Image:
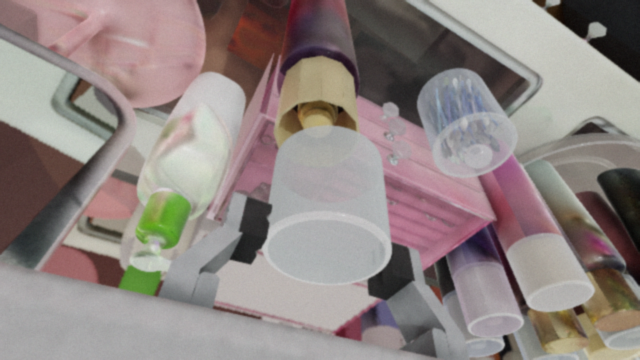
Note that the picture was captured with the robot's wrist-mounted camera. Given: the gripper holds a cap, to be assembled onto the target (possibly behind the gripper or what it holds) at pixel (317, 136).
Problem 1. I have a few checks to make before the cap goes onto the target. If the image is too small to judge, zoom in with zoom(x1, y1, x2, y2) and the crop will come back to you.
zoom(160, 60, 450, 350)
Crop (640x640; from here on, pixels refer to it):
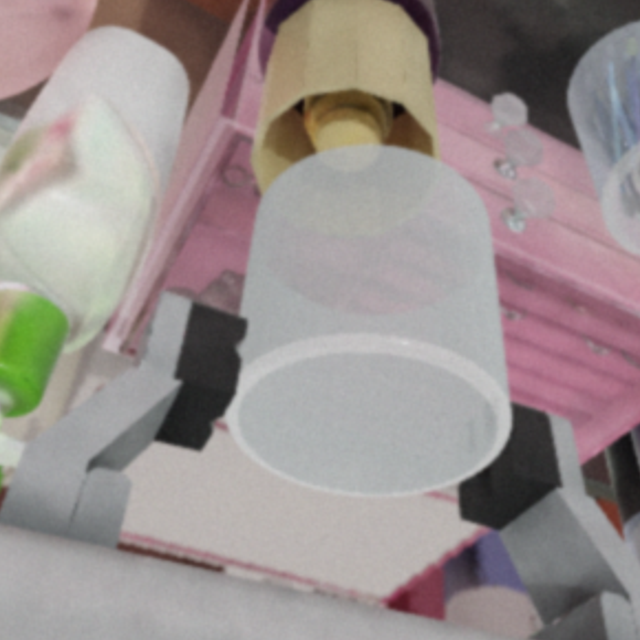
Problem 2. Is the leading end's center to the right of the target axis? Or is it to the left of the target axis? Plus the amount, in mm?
5.5 mm right
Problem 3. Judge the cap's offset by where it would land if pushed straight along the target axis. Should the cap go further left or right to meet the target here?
left
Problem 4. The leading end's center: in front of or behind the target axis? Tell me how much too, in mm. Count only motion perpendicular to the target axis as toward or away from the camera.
3.0 mm behind
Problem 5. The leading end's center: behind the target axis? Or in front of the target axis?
Behind
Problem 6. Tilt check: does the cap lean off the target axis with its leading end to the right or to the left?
Right
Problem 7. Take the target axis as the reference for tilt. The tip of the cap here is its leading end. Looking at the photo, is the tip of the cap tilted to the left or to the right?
To the right.
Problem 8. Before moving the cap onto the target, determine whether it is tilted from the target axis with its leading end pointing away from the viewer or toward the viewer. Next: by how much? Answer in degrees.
3° toward
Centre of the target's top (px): [347, 167]
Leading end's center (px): [372, 238]
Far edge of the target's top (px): [347, 239]
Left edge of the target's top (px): [251, 166]
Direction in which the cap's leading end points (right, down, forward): [0.05, -0.72, 0.69]
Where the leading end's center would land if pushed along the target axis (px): [371, 178]
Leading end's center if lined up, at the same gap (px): [345, 226]
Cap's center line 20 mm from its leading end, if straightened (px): [372, 308]
